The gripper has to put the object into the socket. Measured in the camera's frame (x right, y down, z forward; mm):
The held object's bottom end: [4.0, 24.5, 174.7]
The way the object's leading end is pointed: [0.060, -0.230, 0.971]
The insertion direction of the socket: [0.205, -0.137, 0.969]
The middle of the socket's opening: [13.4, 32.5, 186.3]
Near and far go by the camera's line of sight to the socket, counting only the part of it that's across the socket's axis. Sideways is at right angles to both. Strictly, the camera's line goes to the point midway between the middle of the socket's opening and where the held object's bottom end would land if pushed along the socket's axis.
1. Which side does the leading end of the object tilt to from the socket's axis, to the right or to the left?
left
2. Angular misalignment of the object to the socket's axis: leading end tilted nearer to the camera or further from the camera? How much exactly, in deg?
1 degree nearer
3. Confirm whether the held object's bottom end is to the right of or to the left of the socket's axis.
left
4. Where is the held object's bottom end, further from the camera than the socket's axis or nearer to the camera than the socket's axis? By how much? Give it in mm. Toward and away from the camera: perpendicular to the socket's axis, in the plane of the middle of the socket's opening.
5 mm nearer
